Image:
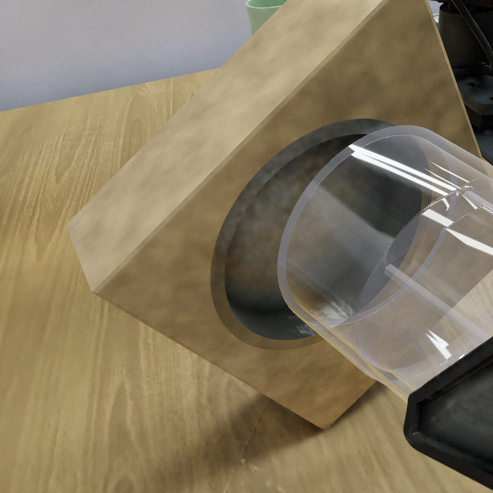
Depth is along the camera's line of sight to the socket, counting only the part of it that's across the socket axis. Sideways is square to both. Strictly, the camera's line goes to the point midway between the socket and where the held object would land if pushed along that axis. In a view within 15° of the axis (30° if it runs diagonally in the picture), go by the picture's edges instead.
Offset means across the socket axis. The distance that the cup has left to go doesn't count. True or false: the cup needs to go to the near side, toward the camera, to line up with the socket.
True

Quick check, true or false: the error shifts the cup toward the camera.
False

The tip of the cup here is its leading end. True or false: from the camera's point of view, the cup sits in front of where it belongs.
False

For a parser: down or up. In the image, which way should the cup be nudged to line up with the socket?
down

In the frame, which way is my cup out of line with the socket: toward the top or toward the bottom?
top
